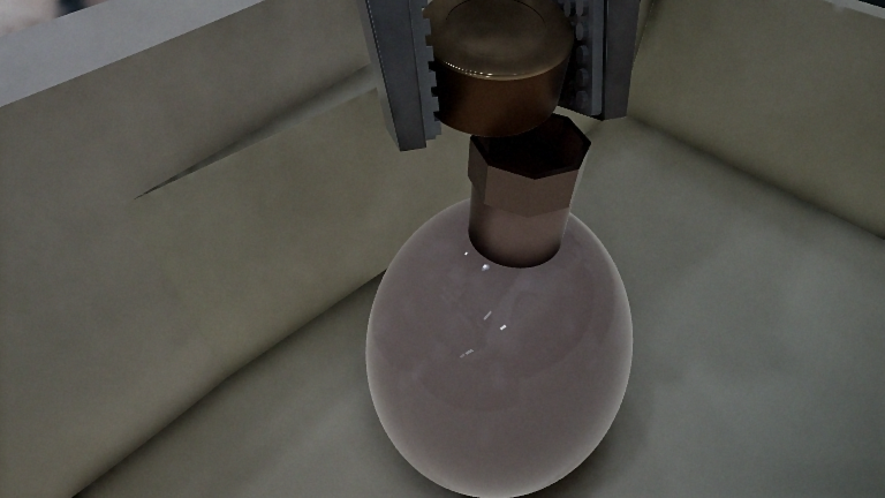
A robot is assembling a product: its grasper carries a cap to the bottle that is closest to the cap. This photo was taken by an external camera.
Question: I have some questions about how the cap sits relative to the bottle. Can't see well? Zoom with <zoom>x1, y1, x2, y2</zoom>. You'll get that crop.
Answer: <zoom>340, 0, 650, 310</zoom>
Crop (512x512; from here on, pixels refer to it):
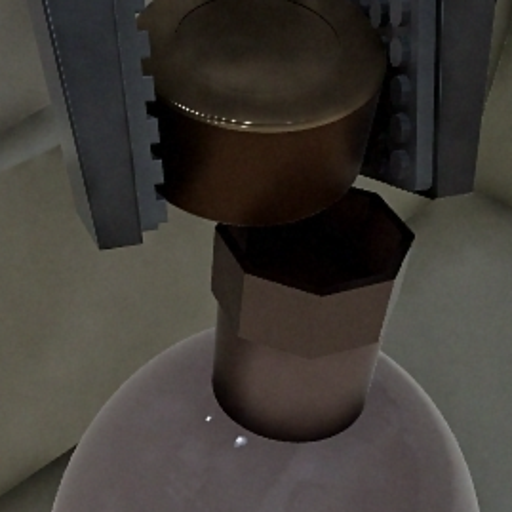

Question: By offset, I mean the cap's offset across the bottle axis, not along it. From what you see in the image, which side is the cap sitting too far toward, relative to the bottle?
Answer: The left

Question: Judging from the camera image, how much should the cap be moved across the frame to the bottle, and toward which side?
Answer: 10 mm toward the right

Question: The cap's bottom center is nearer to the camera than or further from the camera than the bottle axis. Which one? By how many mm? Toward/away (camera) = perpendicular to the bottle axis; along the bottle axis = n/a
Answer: Further, 10 mm

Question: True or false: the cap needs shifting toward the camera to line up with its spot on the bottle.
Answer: True

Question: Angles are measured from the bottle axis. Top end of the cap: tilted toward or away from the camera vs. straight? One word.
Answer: toward

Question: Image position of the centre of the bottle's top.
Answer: [315, 231]

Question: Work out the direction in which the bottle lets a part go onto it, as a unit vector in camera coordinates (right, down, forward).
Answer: [-0.01, 0.67, 0.75]

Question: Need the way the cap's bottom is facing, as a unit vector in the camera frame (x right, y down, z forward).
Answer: [-0.02, 0.55, 0.83]

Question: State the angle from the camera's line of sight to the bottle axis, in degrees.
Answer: 54°

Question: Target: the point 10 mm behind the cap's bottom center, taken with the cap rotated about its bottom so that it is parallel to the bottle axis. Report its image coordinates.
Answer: [251, 69]

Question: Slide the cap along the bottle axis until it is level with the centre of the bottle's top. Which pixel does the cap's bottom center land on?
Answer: [242, 175]

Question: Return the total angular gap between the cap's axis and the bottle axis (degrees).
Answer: 8°
